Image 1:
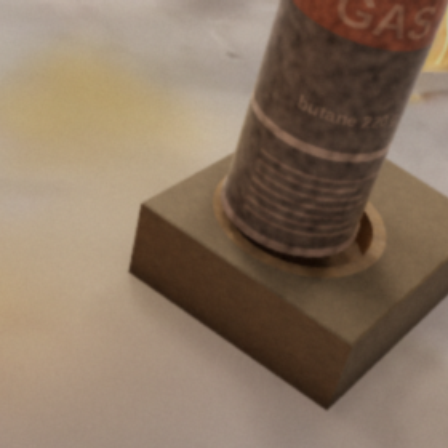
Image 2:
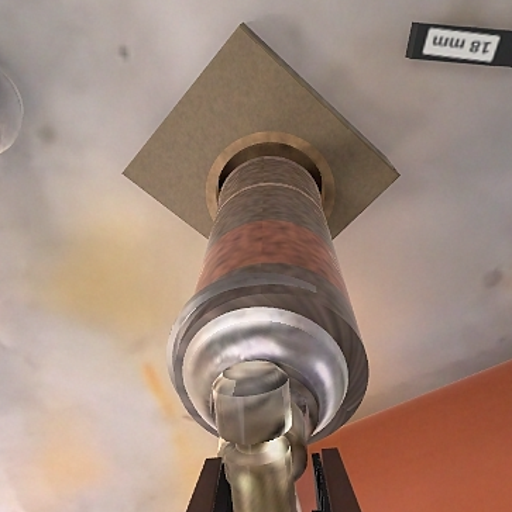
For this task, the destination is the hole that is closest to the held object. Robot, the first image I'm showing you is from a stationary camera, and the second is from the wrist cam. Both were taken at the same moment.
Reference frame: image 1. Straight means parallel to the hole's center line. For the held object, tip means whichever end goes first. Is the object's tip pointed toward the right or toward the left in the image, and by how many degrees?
Toward the left, 2°
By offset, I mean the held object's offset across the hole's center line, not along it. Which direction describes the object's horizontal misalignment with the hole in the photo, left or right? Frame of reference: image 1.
Left
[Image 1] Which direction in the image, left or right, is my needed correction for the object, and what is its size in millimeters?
Right, 6.0 mm
